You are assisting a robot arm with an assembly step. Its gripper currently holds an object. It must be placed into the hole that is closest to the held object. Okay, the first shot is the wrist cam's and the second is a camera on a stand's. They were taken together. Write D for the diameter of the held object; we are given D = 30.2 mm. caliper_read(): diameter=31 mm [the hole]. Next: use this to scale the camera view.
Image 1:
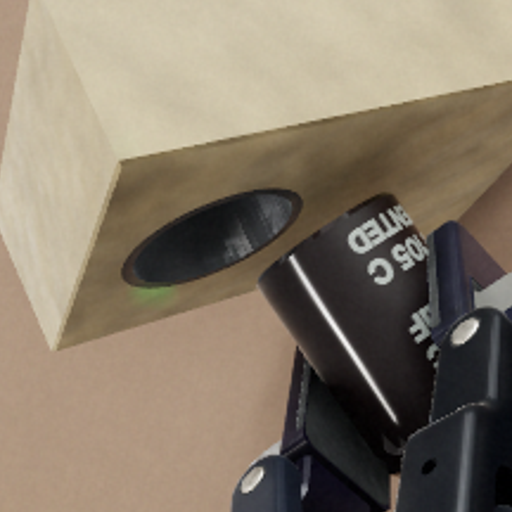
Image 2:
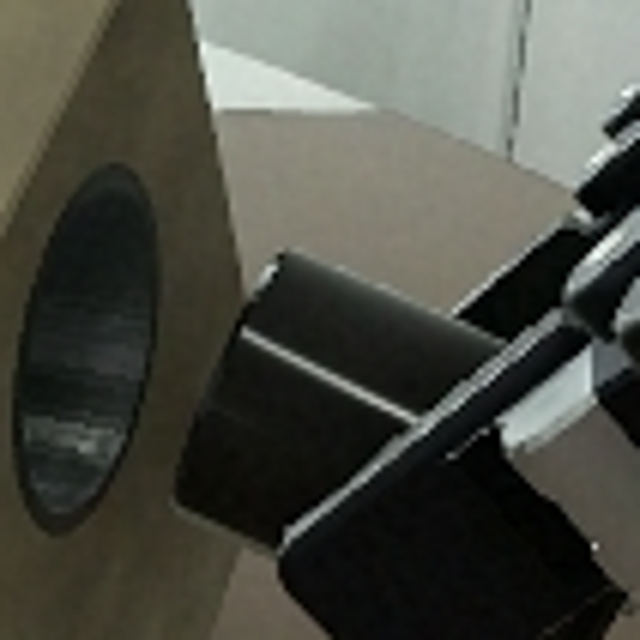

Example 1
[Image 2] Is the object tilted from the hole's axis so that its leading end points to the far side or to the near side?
Near side

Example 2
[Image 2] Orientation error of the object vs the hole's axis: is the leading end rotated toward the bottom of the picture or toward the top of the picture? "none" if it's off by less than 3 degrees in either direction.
Up

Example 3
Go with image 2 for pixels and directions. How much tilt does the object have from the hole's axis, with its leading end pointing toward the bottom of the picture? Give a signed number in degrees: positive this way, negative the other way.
-12

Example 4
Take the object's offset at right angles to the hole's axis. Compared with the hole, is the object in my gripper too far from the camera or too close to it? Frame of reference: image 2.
It's too far from the camera.

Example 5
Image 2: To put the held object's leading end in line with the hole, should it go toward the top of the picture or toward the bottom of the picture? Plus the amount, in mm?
Up, 0.2 mm
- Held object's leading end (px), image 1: (322, 236)
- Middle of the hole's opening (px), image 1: (214, 240)
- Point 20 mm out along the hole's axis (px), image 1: (260, 335)
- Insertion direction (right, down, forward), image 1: [-0.45, -0.87, 0.19]
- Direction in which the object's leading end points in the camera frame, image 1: [-0.57, -0.82, -0.03]
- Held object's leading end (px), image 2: (230, 379)
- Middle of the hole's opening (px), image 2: (94, 351)
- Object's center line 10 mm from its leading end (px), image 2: (319, 419)
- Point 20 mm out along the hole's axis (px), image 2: (301, 391)
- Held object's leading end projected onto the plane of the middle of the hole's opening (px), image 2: (152, 364)
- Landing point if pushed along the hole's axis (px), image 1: (302, 196)

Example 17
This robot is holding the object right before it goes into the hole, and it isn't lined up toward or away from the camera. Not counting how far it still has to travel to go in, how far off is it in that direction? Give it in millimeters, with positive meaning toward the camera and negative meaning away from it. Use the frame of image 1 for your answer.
+1.2 mm

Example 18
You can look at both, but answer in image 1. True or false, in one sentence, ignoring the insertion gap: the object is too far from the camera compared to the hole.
False, it is not too far from the camera.
